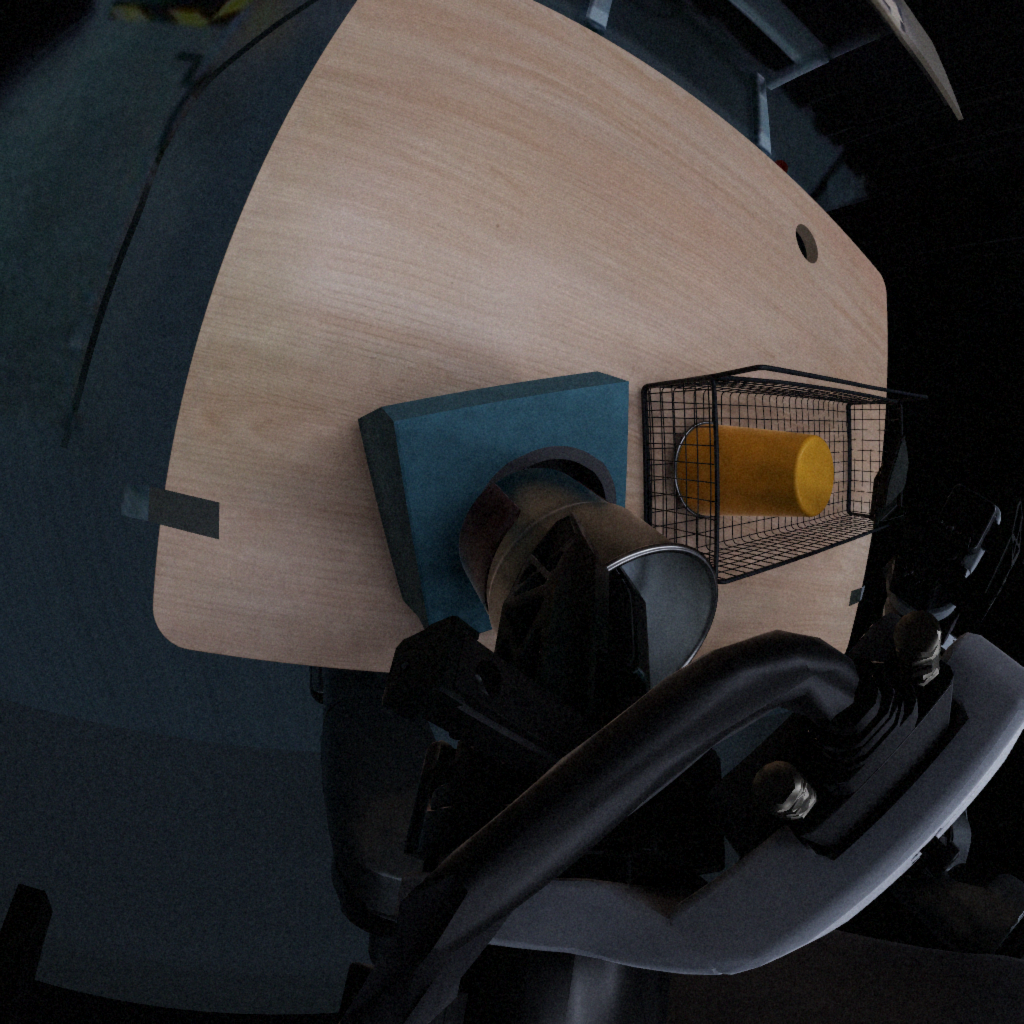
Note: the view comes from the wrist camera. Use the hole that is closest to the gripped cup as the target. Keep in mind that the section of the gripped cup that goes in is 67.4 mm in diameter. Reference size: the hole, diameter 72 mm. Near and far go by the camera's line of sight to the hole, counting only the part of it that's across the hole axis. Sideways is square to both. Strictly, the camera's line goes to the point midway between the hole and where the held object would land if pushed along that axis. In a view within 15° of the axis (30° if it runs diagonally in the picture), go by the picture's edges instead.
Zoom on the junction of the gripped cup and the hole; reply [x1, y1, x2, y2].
[320, 330, 710, 720]
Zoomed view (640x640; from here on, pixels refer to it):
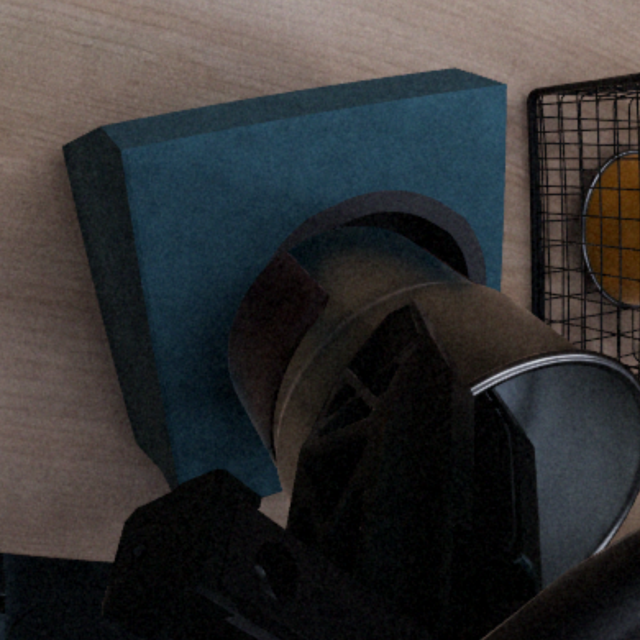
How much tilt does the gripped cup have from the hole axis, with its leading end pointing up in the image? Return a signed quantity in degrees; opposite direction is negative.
2
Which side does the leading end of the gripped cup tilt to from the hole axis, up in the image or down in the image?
Up
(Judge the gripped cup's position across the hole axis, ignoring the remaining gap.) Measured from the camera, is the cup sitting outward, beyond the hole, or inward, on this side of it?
Inward
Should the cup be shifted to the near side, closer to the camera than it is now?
No
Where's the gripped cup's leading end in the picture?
[338, 332]
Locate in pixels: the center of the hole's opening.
[373, 319]
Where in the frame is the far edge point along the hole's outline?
[432, 377]
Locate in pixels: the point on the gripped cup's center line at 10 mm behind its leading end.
[354, 349]
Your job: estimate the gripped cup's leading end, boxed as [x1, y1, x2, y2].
[226, 224, 440, 430]
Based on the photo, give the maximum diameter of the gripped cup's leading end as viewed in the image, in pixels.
234
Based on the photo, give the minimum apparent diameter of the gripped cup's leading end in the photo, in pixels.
185
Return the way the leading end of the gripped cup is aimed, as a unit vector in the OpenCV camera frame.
[-0.39, -0.43, 0.82]
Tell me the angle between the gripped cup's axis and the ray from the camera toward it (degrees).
38
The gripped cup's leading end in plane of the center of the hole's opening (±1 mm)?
No
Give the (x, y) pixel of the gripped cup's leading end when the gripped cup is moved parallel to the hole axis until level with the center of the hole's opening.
[310, 304]
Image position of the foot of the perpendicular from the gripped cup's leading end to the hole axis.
[403, 346]
